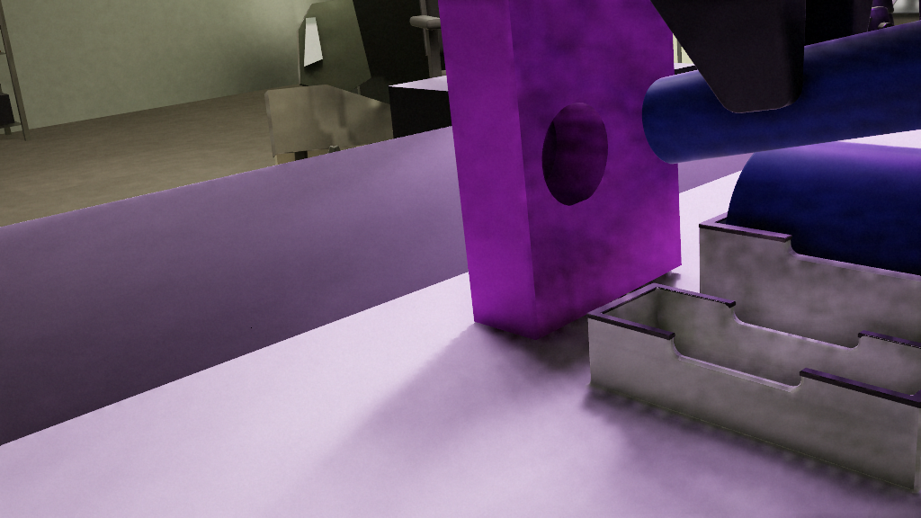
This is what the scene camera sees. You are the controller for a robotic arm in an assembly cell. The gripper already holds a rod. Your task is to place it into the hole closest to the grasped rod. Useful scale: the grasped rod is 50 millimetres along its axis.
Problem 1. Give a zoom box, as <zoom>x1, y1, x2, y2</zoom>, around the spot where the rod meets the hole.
<zoom>421, 0, 921, 500</zoom>
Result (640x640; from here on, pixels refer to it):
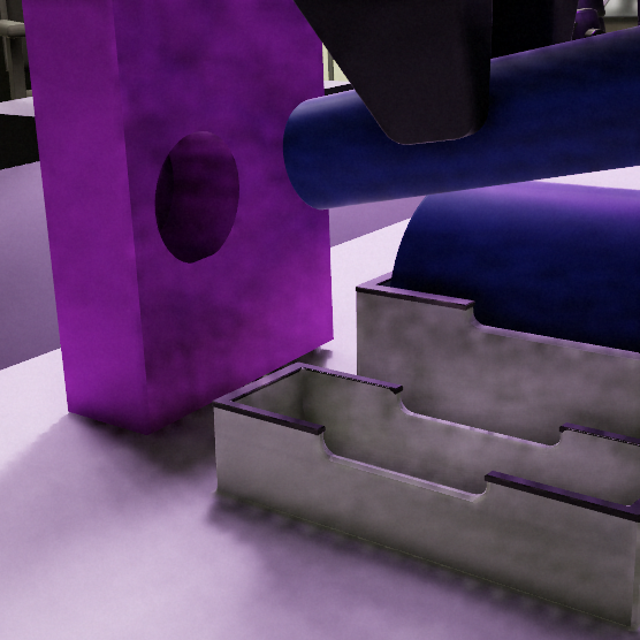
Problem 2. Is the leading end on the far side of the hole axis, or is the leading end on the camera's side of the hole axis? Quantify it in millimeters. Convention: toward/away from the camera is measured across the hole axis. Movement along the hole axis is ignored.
Camera's side, 1 mm
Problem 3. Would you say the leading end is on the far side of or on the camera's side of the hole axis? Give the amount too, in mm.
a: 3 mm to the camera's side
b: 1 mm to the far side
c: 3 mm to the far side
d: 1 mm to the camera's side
d
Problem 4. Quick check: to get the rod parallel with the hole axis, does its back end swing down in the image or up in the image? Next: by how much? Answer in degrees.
Down, 12 deg
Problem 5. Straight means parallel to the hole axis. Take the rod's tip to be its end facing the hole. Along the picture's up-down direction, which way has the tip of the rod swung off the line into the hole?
Downward
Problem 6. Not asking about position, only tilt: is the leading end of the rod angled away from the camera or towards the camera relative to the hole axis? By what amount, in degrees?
Away, 3 deg
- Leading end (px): x=313, y=155
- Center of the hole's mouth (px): x=198, y=197
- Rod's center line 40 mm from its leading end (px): x=608, y=102
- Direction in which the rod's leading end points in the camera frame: [-0.65, 0.04, 0.76]
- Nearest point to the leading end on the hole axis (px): x=312, y=211
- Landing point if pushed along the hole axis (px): x=198, y=146
